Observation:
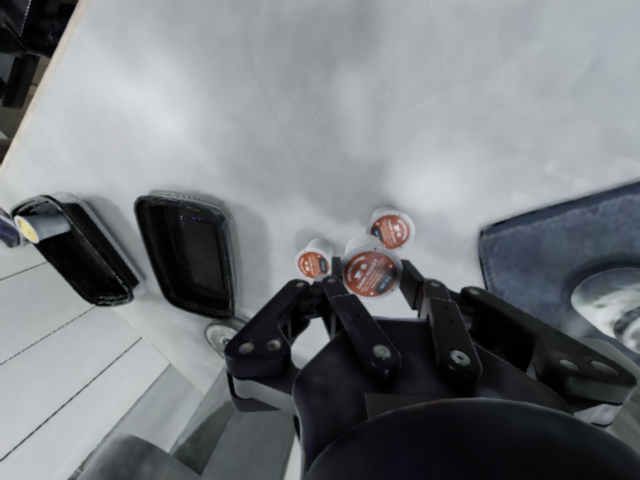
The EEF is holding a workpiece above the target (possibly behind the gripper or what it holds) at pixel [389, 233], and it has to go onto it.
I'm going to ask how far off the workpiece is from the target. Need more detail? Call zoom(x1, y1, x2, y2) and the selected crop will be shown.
zoom(310, 190, 450, 330)
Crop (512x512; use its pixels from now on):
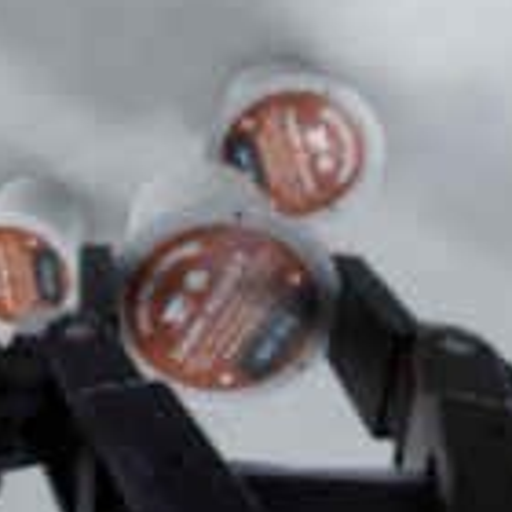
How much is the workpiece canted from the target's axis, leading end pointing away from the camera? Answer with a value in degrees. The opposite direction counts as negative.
4
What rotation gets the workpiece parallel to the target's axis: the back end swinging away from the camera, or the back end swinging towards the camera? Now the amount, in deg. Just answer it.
Away, 4°
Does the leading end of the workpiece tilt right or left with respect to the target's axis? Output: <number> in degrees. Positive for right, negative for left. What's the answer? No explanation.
-7
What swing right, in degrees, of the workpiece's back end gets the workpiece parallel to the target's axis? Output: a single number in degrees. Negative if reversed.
-7
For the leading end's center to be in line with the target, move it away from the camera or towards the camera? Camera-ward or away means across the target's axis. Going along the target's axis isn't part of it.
Towards
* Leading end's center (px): (198, 225)
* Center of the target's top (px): (291, 157)
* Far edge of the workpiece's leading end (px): (205, 285)
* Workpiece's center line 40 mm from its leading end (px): (217, 299)
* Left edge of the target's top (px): (215, 163)
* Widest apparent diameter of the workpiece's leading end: 141 px
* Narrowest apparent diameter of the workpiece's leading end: 126 px
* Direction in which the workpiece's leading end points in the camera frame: [0.10, -0.36, 0.93]
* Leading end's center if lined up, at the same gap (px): (302, 209)
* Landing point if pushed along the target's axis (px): (201, 173)
